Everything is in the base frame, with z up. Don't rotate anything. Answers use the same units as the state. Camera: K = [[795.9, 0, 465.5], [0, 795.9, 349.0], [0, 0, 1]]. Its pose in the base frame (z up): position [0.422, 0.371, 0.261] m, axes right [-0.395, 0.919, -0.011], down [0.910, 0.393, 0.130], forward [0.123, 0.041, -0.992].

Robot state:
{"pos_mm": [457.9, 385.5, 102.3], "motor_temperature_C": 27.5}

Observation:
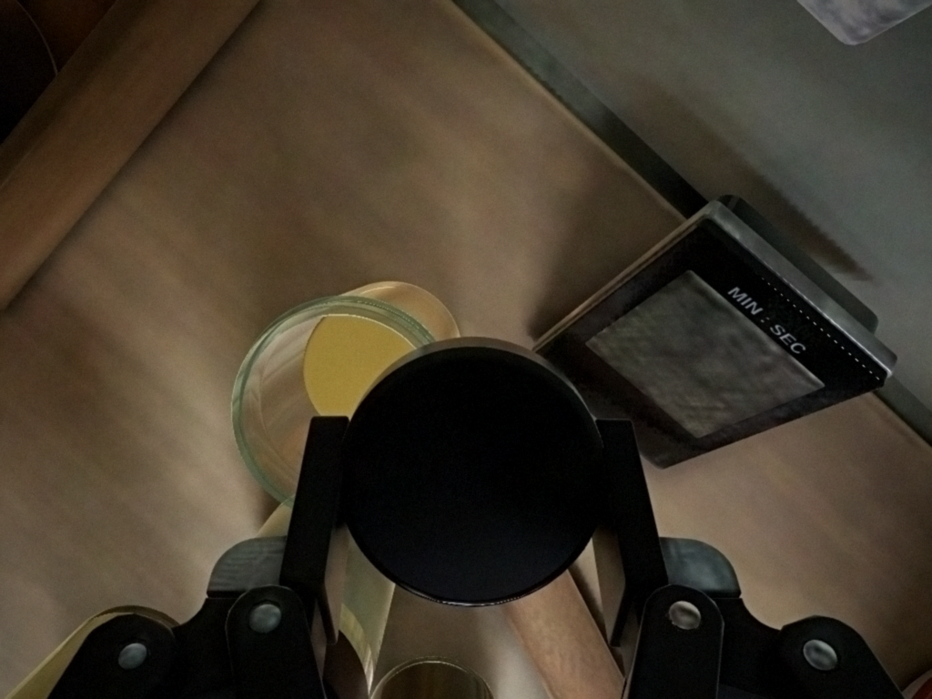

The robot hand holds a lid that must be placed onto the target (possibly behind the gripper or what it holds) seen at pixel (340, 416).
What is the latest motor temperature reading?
27.5 C

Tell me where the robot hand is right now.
[457.9, 385.5, 102.3]

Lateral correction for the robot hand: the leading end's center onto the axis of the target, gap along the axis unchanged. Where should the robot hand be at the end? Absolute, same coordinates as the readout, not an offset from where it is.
[460.9, 357.5, 102.3]
